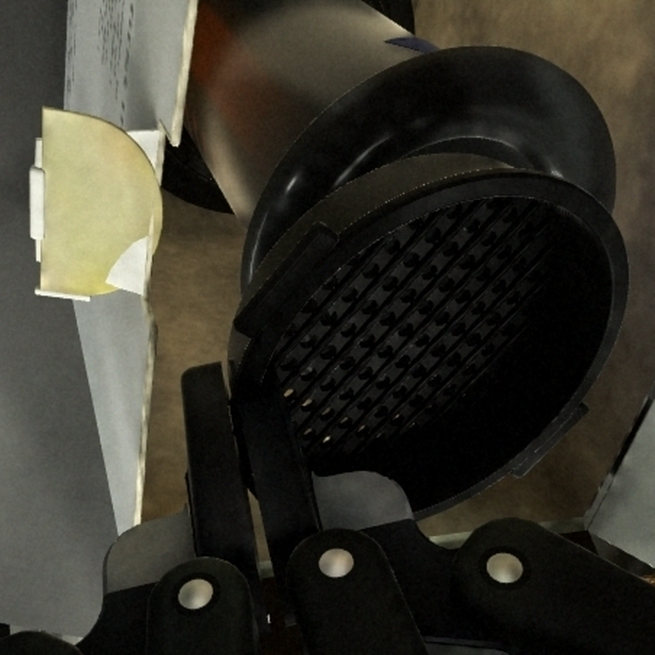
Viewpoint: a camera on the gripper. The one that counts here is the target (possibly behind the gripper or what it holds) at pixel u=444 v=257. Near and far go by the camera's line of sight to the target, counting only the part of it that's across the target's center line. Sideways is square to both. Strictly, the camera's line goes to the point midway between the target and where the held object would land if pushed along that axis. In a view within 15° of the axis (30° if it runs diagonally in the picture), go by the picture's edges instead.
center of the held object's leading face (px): (397, 321)
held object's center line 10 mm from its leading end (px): (422, 354)
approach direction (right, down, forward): [-0.34, -0.56, 0.75]
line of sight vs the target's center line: 41°
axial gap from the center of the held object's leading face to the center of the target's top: 18 mm
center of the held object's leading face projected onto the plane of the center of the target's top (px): (359, 270)

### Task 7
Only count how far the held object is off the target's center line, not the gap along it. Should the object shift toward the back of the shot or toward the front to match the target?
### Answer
Toward the back

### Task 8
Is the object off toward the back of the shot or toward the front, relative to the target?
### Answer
Toward the front

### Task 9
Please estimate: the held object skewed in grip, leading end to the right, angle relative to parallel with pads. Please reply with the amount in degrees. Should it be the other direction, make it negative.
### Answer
-8

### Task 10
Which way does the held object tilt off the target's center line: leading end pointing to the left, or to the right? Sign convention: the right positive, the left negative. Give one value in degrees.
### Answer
0

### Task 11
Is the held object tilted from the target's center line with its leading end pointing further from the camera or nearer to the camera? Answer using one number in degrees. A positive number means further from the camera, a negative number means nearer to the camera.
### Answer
-1

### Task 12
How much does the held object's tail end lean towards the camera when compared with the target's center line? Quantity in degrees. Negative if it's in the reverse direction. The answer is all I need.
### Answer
-1
